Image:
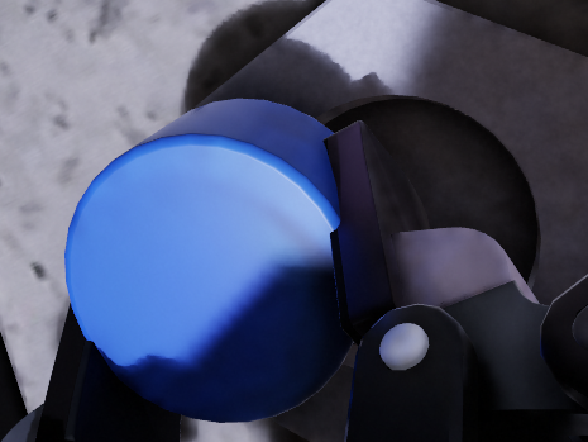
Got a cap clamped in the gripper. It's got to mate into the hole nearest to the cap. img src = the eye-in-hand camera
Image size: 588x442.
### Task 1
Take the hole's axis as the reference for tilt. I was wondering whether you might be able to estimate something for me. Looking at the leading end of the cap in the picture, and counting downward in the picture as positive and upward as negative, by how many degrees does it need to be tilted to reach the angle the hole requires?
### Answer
+14°
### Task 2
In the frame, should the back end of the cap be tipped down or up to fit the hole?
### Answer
up
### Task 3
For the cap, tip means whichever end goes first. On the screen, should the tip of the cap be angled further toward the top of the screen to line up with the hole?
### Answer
No
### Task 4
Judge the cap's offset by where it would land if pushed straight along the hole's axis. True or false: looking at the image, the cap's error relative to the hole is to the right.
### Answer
False
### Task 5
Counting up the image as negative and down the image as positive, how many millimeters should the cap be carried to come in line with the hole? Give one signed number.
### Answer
+2.2 mm
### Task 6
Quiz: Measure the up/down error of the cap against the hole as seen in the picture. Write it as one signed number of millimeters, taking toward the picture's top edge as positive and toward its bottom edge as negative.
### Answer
+2.2 mm
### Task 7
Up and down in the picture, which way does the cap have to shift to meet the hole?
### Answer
Down
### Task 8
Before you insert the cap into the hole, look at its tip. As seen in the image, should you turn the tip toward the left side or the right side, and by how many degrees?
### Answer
The right side, 3 degrees
